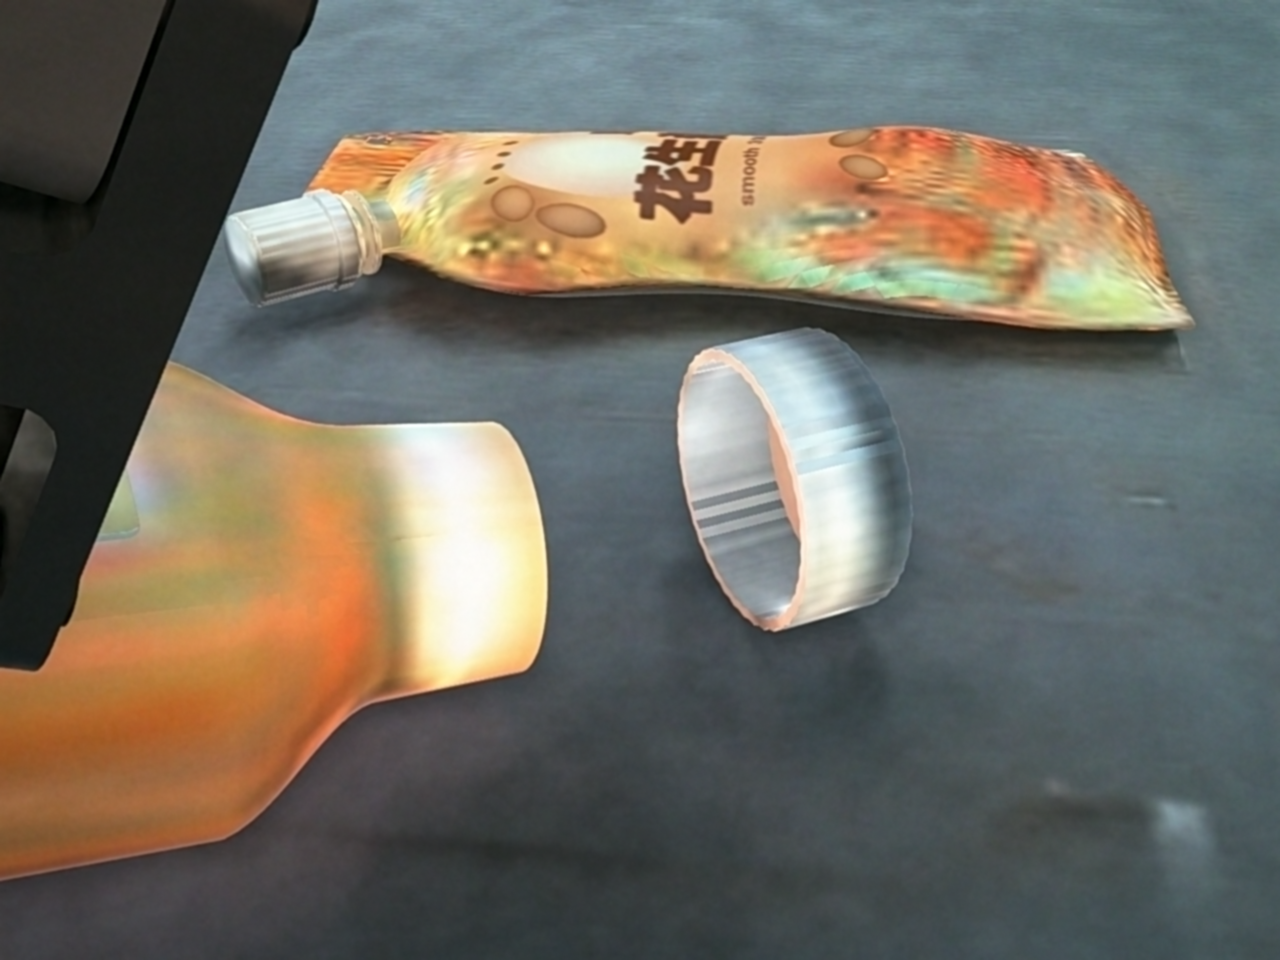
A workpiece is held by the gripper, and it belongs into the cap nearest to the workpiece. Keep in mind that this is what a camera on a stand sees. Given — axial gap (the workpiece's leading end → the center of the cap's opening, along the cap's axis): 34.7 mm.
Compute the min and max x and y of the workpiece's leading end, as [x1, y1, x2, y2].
[462, 422, 546, 673]
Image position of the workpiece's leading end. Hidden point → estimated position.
(501, 547)
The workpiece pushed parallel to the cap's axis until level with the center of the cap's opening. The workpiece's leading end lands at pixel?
(738, 488)
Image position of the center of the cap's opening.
(737, 490)
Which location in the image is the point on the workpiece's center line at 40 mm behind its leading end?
(187, 583)
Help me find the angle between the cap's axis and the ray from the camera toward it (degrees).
67 degrees
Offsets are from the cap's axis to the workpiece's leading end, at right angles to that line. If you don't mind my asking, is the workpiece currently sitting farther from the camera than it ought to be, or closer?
closer
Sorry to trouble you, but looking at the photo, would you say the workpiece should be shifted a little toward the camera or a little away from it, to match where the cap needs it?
away
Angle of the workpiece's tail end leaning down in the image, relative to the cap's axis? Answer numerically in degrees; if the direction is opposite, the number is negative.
-7
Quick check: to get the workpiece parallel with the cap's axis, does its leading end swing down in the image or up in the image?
up
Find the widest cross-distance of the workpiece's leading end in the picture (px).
252 px
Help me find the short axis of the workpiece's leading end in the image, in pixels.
80 px
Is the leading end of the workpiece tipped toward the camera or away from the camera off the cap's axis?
away
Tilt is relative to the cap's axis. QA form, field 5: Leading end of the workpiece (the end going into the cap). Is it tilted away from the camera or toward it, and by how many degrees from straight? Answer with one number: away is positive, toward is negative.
5°
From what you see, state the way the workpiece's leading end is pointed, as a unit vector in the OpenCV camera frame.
[0.91, -0.09, 0.41]
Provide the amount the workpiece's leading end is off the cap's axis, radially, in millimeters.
1 mm
